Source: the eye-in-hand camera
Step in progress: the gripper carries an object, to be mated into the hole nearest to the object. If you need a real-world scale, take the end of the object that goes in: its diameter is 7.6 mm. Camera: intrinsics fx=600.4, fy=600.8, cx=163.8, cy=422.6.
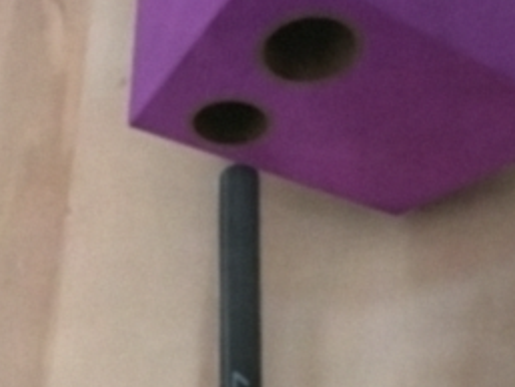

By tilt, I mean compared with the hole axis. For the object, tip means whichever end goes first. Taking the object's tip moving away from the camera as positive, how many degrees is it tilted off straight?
-9°
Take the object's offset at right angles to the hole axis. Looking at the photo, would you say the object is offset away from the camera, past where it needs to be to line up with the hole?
No
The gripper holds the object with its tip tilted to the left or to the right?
The tip is tilted to the left.
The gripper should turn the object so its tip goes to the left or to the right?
So the tip goes to the right.
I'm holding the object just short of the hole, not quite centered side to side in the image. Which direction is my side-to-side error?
Rightward.
